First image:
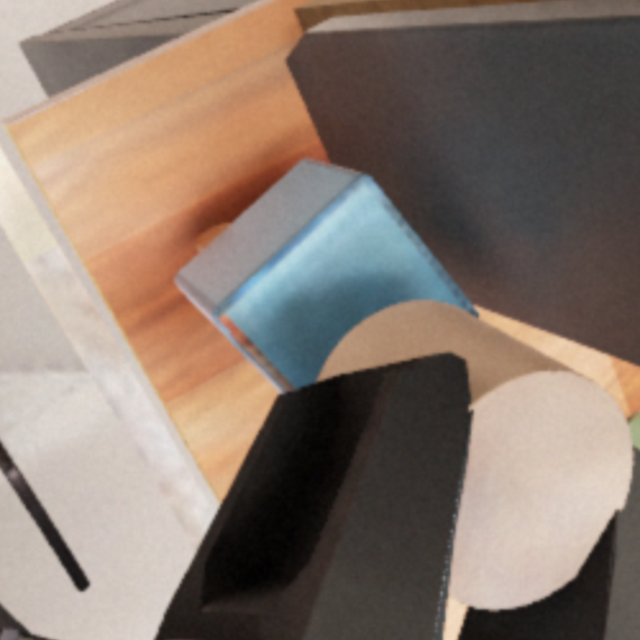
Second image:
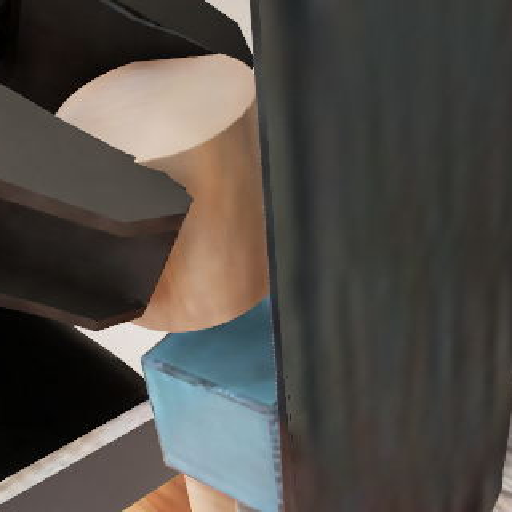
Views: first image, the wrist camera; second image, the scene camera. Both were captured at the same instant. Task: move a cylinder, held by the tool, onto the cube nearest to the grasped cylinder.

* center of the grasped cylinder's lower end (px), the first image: x=409, y=404
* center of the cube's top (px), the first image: x=356, y=316
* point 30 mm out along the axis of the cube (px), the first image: x=441, y=368
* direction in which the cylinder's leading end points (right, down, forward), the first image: [-0.49, -0.30, 0.82]
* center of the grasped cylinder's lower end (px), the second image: x=194, y=270
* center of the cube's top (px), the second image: x=253, y=334
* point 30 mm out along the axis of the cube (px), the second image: x=234, y=180
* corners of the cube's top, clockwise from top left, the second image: x=134, y=357, x=235, y=270, x=372, y=311, x=275, y=414
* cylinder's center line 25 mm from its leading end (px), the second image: x=159, y=133
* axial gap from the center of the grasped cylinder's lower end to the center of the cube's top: 16.7 mm
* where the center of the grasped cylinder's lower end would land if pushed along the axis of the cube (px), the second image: x=207, y=350
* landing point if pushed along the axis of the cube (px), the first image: x=365, y=372
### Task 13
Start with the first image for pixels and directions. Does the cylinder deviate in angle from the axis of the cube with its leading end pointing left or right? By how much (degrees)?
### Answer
left, 4 degrees
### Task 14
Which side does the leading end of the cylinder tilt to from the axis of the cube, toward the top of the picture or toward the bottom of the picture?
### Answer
up
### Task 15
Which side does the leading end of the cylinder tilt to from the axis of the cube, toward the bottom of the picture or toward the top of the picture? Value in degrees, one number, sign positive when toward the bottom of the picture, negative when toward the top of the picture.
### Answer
-4
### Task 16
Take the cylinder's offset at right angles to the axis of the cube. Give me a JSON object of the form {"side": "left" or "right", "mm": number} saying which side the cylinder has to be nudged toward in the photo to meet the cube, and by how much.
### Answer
{"side": "left", "mm": 1.2}
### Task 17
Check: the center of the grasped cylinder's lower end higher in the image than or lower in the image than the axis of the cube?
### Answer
lower
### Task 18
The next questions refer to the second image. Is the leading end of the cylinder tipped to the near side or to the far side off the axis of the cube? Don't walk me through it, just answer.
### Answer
far side
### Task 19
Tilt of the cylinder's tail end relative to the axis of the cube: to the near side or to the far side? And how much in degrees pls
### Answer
near side, 5 degrees
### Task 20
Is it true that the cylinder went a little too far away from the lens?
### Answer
No
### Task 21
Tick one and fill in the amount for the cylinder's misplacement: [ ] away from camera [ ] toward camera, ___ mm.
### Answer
Toward camera, 2.7 mm
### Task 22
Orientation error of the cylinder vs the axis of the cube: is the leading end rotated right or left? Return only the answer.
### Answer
right
